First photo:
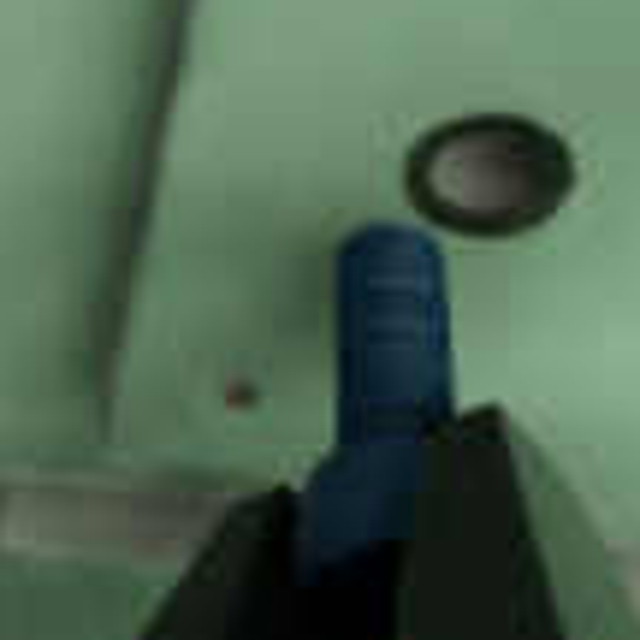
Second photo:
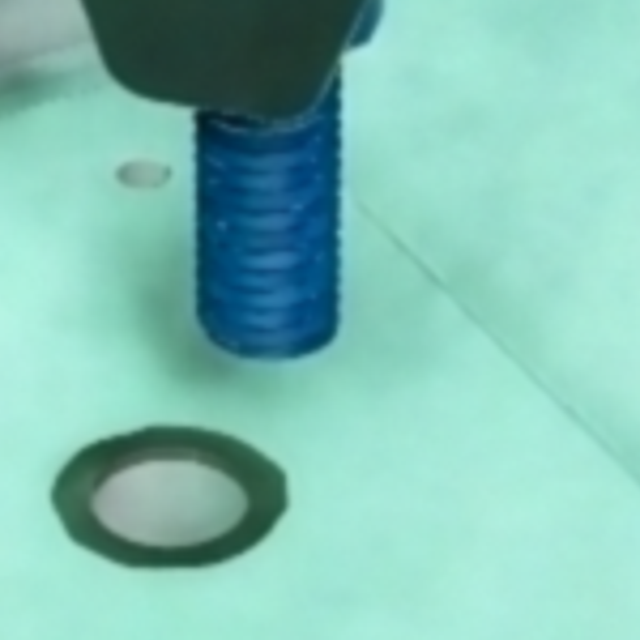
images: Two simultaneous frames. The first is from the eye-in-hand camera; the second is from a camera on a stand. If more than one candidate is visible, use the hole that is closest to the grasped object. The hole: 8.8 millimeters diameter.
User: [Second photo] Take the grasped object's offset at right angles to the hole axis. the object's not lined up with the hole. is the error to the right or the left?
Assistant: to the right

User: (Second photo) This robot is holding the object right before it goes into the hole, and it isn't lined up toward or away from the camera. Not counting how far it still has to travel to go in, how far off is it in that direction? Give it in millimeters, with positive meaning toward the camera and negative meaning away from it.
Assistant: -5.3 mm

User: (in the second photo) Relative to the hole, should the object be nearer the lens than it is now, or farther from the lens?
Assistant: Nearer

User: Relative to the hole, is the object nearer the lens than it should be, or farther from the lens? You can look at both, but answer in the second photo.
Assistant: Farther
